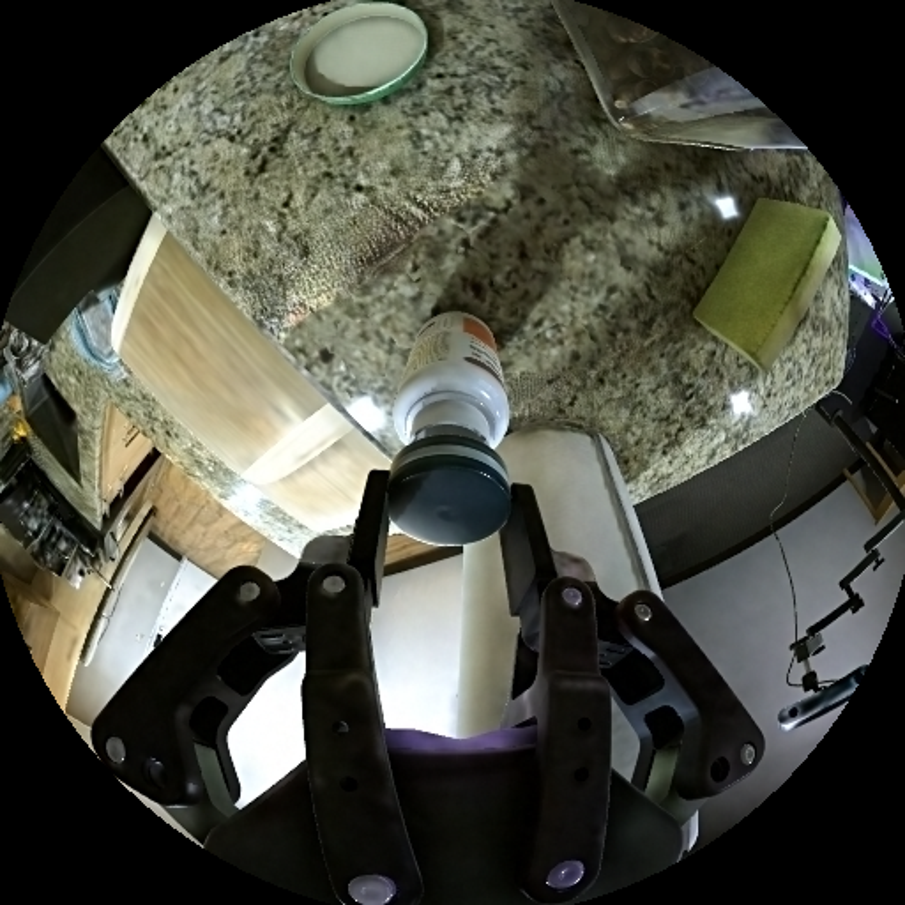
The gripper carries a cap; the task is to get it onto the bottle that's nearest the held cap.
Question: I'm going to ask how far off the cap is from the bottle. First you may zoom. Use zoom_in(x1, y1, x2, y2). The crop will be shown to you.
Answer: zoom_in(330, 360, 530, 560)
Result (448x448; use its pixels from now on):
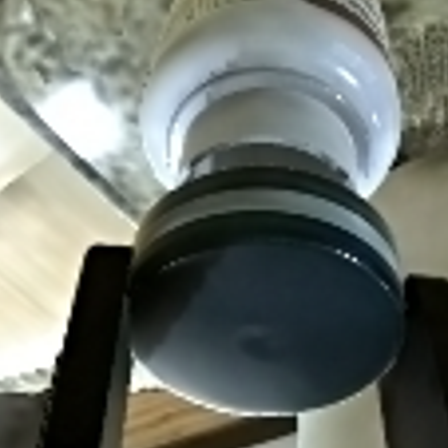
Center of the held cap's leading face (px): (264, 271)
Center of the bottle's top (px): (264, 213)
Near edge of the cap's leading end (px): (271, 163)
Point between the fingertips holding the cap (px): (261, 306)
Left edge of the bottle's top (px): (169, 208)
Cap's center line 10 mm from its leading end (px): (262, 321)
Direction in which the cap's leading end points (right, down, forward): [0.03, -0.65, 0.76]
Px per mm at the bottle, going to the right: 6.0
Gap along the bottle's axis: 15 mm
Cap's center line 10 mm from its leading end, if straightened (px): (261, 322)
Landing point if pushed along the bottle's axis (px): (268, 206)
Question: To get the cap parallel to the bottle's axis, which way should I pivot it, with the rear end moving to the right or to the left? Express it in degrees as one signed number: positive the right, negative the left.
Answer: -0.2
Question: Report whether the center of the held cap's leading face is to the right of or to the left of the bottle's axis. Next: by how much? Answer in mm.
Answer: Right, 1 mm
